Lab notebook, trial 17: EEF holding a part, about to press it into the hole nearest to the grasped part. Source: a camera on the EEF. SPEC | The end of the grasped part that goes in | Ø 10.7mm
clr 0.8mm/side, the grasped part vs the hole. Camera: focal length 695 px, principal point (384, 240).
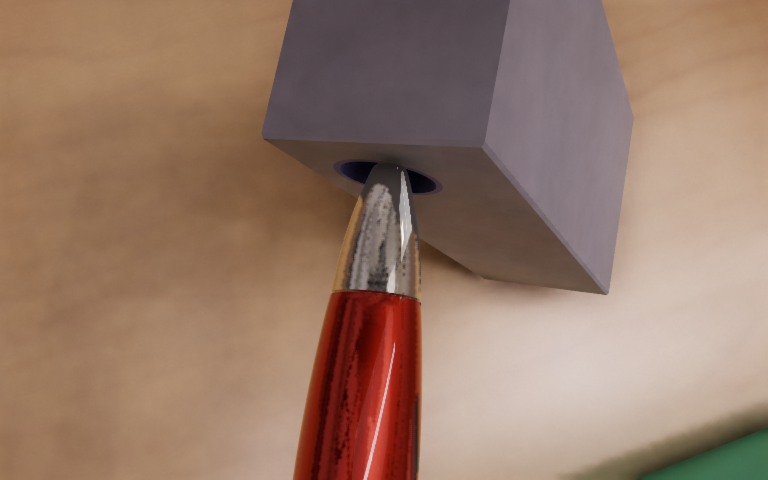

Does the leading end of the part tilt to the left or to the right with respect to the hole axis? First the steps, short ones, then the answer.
Leading end at (390, 166)
30 mm back along its center line: (362, 437)
If it were straight, that would be at (336, 432)
The difference has a component of 26.6 px to the right
At about 9.42 px/mm, that's 26.6 / 9.42 = 2.8 mm
Its rear end leans asin(2.8 / 30) = 5° that way, so its leading end points to the left
Answer: left
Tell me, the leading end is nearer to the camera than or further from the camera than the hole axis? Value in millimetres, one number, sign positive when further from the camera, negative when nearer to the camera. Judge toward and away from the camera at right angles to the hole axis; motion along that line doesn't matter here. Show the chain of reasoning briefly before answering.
Leading end at (390, 166), hole at (387, 178)
Gap along the axis ≈ 0.5 mm
Pushed straight in, it lands at (391, 162)
Its miss has a component of 16.3 px nearer to the camera
Scale that way ≈ 2.23 px/mm
Offset = 16.3 / 2.23 = 7.3 mm
Answer: -7.3
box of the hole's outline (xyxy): [339, 161, 435, 193]
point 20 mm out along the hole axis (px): (355, 337)
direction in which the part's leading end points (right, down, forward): [0.10, -0.97, 0.20]
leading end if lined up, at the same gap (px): (387, 182)
